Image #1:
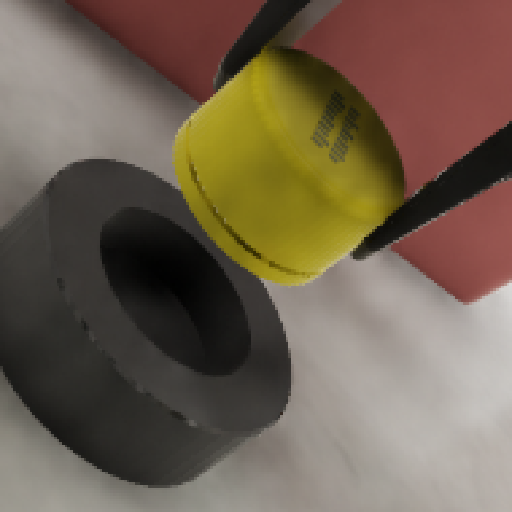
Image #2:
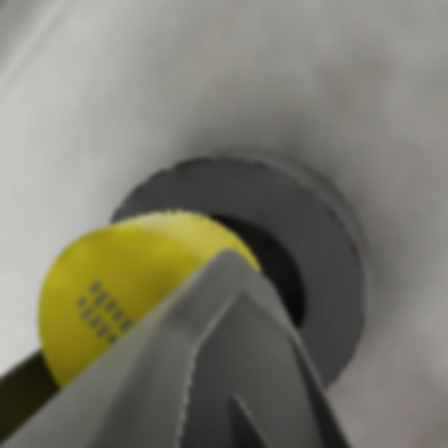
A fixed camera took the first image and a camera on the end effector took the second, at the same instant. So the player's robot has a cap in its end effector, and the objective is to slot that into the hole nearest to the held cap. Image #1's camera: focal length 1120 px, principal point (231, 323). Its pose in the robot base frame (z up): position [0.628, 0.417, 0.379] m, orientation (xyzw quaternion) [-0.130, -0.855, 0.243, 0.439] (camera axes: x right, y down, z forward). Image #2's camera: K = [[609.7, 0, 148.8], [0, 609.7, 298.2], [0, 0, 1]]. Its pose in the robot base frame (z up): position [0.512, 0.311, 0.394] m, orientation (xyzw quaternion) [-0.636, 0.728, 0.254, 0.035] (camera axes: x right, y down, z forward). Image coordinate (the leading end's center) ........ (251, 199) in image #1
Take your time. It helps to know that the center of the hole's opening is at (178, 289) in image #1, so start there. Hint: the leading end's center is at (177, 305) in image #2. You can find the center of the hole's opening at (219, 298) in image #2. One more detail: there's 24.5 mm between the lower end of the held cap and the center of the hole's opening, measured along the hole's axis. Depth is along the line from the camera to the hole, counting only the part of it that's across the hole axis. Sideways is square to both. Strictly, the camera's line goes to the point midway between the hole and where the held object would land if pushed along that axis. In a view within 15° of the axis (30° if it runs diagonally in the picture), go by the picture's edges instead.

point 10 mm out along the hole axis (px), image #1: (217, 257)
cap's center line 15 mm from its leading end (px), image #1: (317, 144)
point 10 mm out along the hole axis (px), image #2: (205, 315)
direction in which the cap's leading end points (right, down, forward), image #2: [0.44, -0.22, 0.87]
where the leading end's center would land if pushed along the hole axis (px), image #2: (218, 265)
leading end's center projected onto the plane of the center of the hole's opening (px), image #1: (150, 284)
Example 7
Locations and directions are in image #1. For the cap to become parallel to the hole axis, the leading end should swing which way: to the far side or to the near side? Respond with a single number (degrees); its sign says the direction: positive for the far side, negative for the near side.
-7
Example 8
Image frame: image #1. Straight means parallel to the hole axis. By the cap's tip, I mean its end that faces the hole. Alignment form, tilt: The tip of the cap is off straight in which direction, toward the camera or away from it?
The tip is off straight by 7° away from the camera.
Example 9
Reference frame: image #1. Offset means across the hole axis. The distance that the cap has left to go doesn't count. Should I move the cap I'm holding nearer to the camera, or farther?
I should move it farther.
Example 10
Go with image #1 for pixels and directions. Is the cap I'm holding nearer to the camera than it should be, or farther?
It's nearer than it should be.
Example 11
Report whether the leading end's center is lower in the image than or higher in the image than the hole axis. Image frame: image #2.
higher
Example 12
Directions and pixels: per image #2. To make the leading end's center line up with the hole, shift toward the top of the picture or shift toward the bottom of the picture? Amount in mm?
down, 7.1 mm
